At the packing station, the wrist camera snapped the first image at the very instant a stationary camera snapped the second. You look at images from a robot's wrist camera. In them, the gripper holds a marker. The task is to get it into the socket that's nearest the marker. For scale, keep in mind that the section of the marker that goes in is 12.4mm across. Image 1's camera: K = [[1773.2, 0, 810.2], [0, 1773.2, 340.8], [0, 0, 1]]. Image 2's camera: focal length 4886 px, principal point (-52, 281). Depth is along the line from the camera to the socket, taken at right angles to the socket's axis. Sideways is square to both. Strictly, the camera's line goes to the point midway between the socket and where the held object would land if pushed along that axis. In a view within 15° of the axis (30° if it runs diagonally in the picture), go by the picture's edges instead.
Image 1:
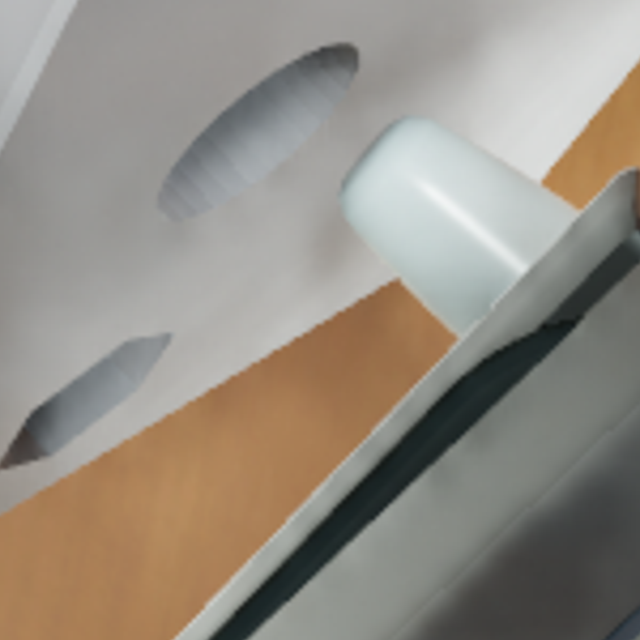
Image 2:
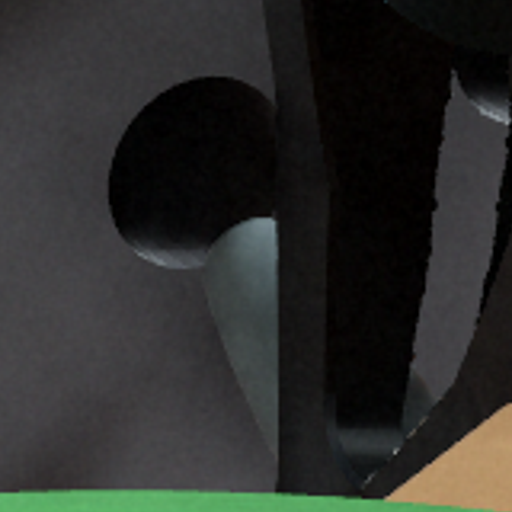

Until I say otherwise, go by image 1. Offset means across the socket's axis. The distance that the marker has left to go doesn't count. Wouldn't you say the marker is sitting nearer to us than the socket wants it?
No

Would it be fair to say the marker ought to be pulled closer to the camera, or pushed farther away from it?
pulled

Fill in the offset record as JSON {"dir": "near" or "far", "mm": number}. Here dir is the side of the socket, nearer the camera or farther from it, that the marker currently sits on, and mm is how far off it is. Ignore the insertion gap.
{"dir": "far", "mm": 3}

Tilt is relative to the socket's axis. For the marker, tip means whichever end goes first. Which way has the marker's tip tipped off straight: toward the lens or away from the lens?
Toward the lens, by 18.4°.

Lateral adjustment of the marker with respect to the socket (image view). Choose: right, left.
Left

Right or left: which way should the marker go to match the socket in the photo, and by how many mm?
Left, 4 mm

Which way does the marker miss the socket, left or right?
right

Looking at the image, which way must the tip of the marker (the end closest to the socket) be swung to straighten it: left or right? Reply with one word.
right

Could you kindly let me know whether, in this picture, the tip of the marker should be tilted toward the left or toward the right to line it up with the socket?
The tip should be tilted toward the right.
